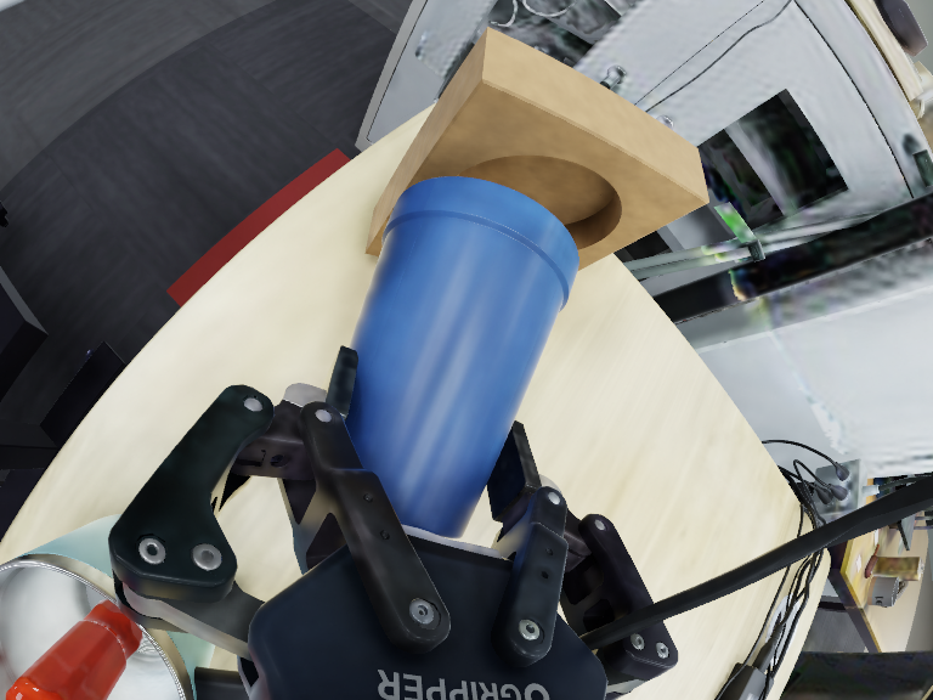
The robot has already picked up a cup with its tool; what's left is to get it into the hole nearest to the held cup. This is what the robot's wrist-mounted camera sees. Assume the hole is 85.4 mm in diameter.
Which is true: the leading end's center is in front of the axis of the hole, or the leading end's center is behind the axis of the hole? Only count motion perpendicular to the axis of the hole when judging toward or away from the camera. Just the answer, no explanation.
In front

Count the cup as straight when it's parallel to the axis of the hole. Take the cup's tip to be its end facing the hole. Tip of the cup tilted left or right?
Right

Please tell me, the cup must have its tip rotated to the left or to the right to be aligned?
To the left.

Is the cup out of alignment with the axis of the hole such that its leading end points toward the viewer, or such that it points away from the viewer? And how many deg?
5.6° away

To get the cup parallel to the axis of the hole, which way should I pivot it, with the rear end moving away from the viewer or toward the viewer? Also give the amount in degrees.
5.6° away

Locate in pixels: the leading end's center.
(484, 244)

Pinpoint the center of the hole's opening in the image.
(531, 213)

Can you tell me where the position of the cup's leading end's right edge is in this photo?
(578, 269)

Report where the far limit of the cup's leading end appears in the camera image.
(483, 289)

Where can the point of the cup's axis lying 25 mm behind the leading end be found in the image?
(466, 292)

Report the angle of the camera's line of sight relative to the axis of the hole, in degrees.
57.1

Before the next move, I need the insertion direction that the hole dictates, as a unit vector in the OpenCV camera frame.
[0.08, -0.96, 0.26]

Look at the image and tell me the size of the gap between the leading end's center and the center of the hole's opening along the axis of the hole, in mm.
21.8

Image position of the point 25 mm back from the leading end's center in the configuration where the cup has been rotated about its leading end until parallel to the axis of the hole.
(480, 296)

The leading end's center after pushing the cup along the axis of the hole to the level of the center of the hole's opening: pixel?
(487, 203)
